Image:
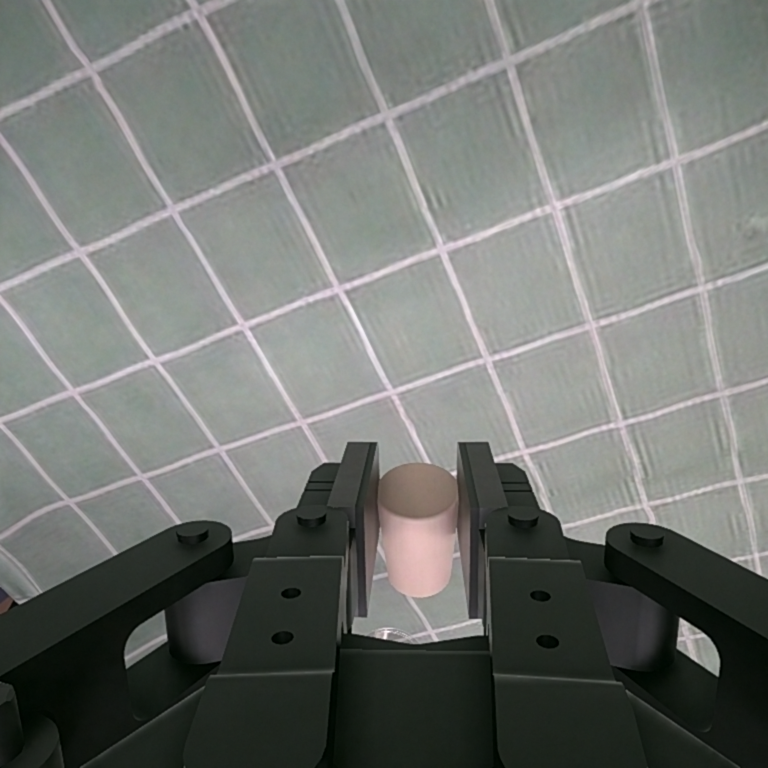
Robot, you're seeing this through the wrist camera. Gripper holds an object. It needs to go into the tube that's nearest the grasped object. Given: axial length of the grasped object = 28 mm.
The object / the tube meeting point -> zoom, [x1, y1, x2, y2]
[200, 420, 540, 760]
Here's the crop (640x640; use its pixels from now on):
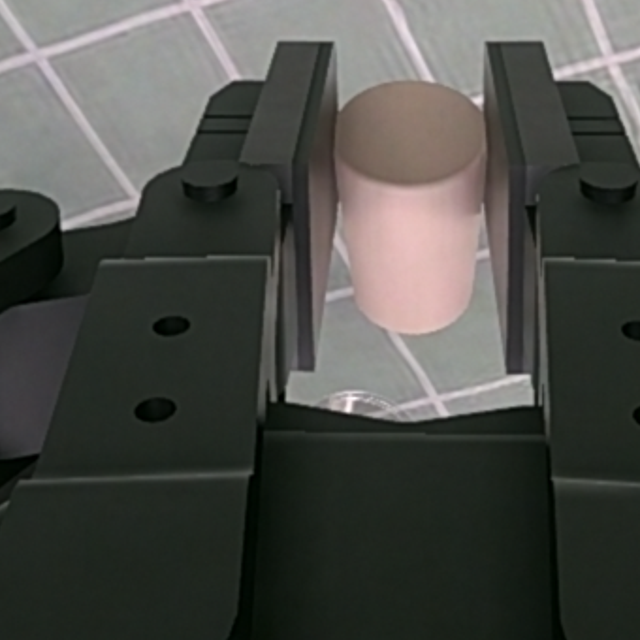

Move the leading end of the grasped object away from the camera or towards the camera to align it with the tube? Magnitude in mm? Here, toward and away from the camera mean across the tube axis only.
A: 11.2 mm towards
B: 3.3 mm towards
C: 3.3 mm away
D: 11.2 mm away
B

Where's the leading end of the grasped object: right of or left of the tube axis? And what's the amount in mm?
Right, 0.9 mm

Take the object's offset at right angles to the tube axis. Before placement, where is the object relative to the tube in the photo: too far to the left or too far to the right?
It's too far to the right.

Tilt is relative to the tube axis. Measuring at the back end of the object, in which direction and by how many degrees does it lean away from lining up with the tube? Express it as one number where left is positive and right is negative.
+11°

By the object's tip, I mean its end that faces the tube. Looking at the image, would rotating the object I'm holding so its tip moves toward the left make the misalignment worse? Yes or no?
No

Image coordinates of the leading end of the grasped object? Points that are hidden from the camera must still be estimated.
(412, 288)

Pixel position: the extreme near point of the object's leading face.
(400, 336)

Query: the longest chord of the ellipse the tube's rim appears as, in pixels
123 px

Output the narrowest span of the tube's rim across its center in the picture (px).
105 px

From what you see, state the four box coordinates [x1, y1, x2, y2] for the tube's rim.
[300, 396, 420, 506]

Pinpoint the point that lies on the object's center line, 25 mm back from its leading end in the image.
(410, 147)

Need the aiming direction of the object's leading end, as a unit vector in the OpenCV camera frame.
[0.04, 0.82, 0.57]

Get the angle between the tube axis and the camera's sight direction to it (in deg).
35°

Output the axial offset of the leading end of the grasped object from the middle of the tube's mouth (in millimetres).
31.2 mm

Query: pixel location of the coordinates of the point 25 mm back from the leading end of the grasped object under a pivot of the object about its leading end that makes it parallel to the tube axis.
(450, 149)

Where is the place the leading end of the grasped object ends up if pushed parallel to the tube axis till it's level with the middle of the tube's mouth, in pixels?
(372, 432)

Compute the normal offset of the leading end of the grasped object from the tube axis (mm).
3.4 mm
